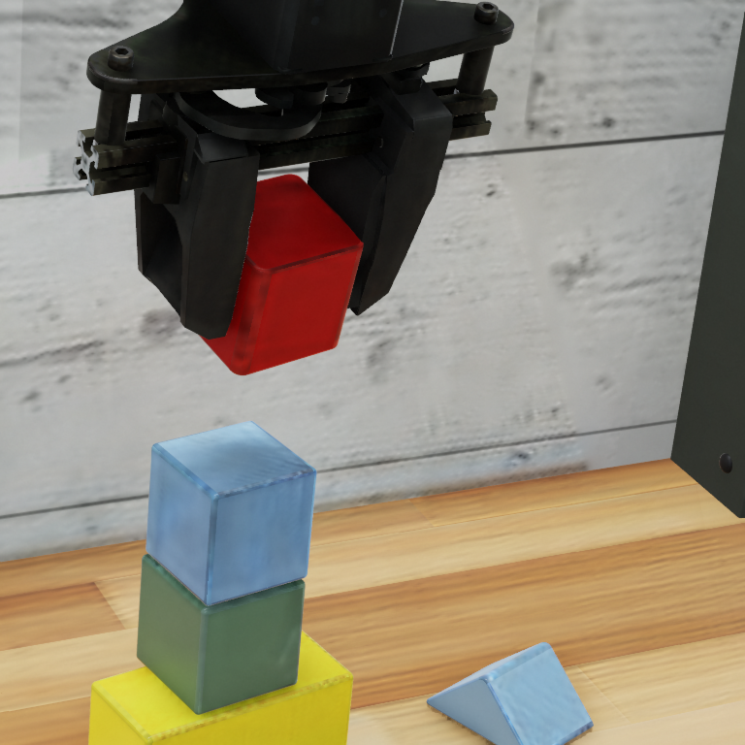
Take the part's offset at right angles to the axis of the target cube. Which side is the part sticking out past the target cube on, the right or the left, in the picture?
right

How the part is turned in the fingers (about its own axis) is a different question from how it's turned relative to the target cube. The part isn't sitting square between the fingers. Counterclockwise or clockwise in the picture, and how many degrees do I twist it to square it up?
Clockwise, 6°

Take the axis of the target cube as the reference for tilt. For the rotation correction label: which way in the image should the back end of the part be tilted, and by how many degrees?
Left, 7°

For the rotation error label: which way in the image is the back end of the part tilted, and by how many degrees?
Right, 7°

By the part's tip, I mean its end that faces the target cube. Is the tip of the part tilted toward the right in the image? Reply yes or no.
no

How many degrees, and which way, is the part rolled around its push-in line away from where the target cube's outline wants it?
3° counterclockwise.

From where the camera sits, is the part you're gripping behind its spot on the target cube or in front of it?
In front

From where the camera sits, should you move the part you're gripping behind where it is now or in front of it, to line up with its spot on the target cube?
Behind

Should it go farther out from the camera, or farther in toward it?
Farther out from the camera, 4.2 mm.

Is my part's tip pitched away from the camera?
Yes.
